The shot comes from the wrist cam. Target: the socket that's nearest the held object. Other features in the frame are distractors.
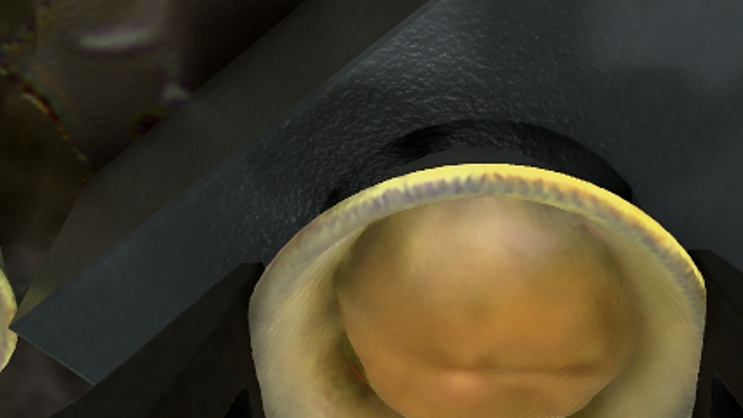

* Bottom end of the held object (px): (473, 245)
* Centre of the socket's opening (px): (480, 260)
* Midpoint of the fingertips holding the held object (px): (474, 295)
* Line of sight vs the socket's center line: 41°
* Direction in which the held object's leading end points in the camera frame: [0.01, -0.50, 0.87]
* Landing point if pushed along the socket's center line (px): (473, 234)
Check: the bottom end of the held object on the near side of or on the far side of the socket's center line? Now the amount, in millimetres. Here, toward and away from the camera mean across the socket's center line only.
Near side, 4.6 mm
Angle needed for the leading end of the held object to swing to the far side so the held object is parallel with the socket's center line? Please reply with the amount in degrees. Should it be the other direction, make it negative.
-1
